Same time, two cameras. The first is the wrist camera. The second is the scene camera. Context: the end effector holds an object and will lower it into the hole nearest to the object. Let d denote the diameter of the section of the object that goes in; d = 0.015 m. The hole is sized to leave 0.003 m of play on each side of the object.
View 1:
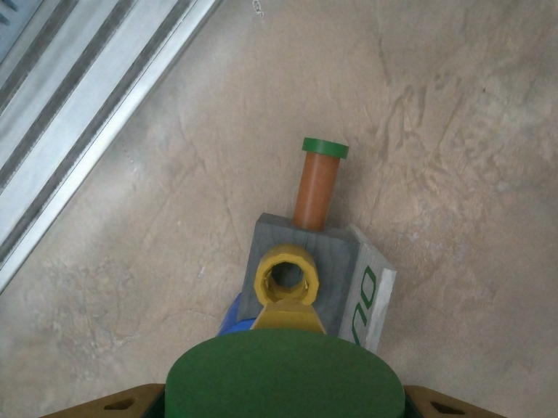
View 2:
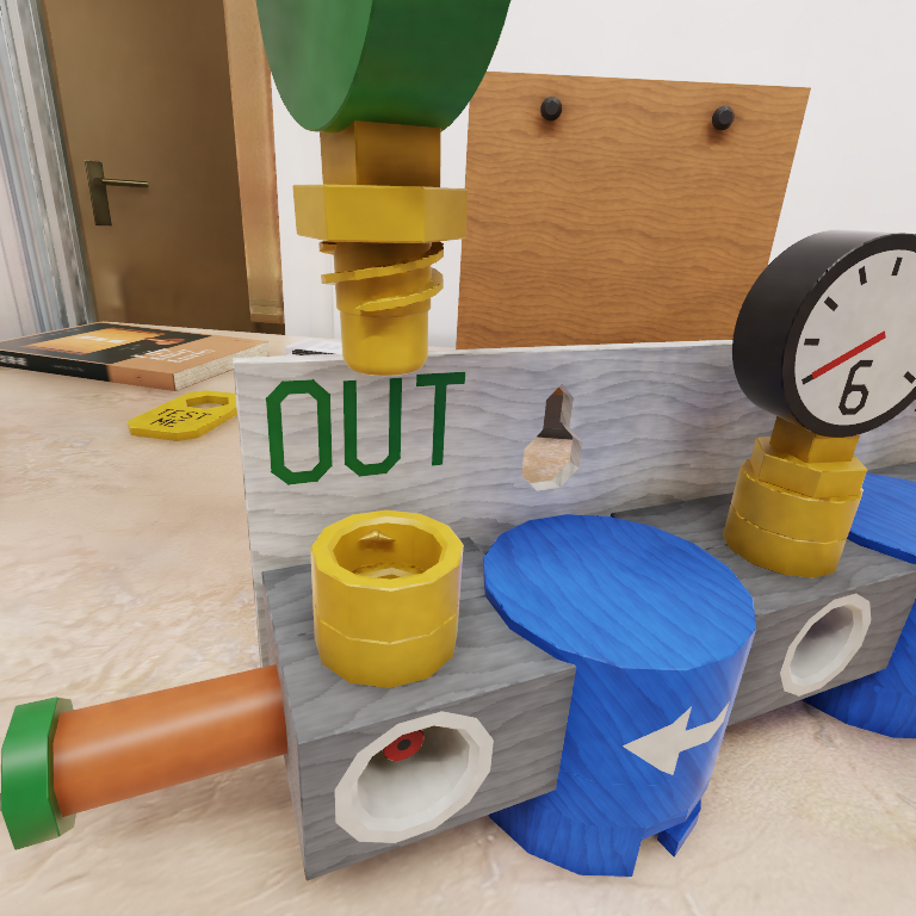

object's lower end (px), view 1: (289, 316)
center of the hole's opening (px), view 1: (286, 285)
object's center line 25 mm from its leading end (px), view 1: (287, 346)
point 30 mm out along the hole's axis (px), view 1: (283, 310)
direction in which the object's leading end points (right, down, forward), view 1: [0.05, -0.08, 1.00]
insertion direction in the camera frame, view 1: [0.05, -0.12, 0.99]
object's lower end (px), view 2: (385, 366)
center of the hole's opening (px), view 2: (388, 545)
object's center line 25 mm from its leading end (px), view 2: (381, 213)
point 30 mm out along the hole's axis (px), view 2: (390, 399)
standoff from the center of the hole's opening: 35.4 mm
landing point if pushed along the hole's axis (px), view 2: (384, 539)
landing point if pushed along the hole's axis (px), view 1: (291, 285)

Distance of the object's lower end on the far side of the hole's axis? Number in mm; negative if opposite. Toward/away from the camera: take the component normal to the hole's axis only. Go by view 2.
2.1

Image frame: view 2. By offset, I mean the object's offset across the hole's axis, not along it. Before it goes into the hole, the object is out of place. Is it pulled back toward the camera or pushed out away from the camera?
Pushed out

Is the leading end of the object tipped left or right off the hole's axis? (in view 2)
right

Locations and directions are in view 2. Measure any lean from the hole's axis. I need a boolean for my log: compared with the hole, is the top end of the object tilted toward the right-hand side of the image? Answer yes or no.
no

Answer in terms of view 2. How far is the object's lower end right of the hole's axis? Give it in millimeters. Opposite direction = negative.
-0.8

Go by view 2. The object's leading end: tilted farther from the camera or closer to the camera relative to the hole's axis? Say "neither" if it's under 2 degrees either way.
neither
